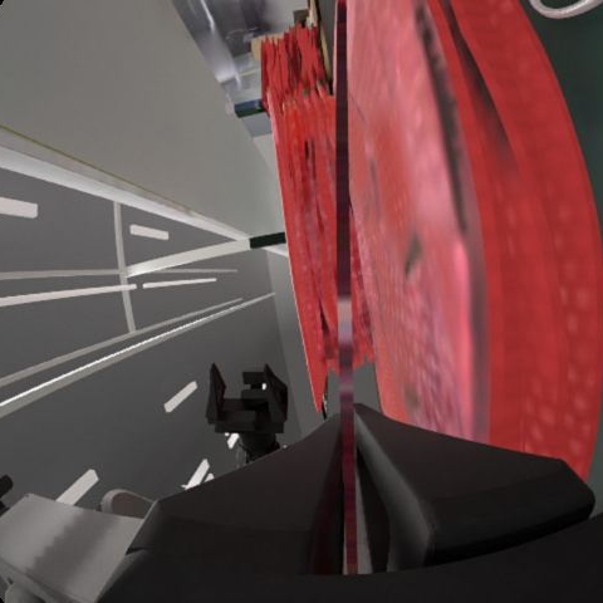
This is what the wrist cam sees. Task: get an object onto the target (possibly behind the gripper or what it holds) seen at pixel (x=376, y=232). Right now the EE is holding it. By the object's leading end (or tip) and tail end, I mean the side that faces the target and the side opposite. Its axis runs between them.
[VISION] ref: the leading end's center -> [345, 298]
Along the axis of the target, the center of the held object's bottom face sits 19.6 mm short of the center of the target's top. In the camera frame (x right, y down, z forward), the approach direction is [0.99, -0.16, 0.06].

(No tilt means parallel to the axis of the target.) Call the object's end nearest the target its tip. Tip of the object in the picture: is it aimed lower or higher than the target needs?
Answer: lower
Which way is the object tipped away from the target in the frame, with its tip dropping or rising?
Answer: dropping
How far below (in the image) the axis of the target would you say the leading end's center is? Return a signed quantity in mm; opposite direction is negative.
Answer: +29.5
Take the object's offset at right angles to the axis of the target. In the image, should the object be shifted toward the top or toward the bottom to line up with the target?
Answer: Toward the top
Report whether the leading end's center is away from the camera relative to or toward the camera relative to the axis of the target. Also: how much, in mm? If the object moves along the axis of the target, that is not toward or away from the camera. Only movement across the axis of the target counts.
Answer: Unclear from this view: somewhere between 0.0 mm and 14.0 mm away. I'd look again from closer, or from another side.
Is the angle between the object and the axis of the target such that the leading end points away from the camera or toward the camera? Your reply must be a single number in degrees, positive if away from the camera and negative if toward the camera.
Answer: -1
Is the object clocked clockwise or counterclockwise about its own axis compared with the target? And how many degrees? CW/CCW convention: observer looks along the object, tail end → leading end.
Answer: counterclockwise, 7 deg
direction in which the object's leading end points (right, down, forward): [1.00, -0.02, 0.05]
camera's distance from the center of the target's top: 15.4 cm
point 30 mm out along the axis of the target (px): [314, 241]
